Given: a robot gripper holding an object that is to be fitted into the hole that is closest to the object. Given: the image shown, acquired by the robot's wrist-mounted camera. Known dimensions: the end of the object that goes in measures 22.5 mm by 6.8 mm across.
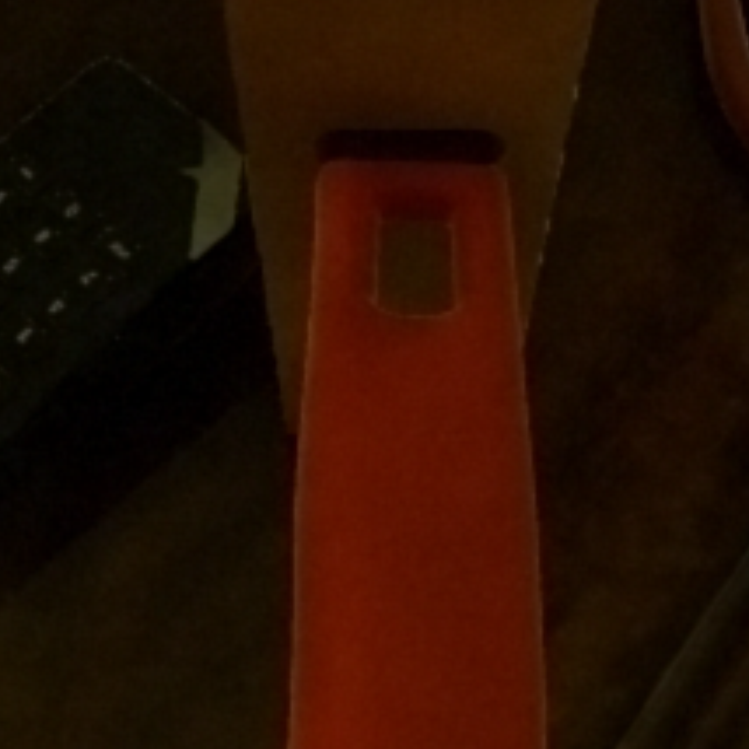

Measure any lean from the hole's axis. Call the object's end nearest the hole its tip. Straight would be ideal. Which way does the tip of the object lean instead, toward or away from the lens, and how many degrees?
Away from the lens, 22°
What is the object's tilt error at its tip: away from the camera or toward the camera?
The tip is off by 22° away from the camera.
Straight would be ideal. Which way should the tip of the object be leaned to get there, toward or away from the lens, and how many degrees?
Toward the lens, 22°
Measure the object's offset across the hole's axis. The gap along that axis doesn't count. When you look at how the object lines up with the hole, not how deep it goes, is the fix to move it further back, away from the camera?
Yes
